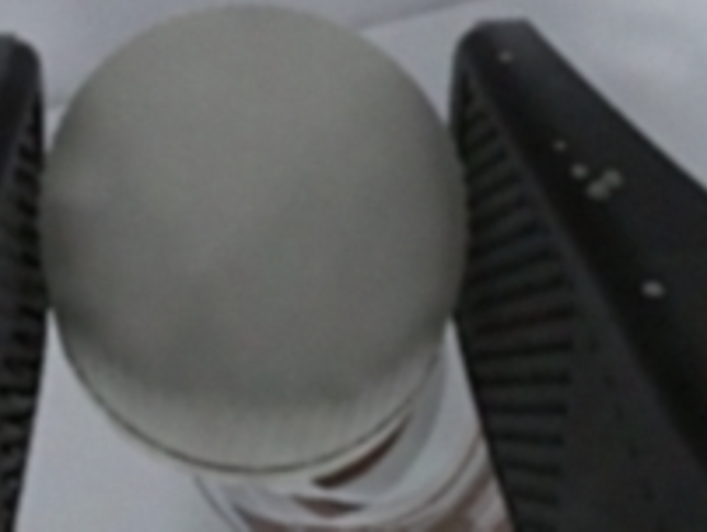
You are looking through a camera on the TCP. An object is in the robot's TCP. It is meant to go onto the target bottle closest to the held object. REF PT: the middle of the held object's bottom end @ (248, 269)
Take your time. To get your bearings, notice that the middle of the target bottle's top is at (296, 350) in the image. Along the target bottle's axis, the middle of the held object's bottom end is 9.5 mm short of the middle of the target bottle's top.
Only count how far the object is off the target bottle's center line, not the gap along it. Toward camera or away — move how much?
2.5 mm toward the camera.

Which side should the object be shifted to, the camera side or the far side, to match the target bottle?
The camera side, 2.5 mm.

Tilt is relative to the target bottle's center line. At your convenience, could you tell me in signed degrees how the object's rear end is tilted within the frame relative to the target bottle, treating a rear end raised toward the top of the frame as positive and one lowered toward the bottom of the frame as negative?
+20°

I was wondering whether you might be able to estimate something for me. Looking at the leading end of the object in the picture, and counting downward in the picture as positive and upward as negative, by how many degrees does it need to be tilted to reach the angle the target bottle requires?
-20°
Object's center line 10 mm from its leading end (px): (251, 217)
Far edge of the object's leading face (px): (75, 185)
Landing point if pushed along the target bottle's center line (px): (286, 286)

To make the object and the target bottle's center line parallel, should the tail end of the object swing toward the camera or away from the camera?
Away

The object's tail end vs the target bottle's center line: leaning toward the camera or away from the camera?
Toward
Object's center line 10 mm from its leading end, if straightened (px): (202, 250)
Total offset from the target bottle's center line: 5.0 mm
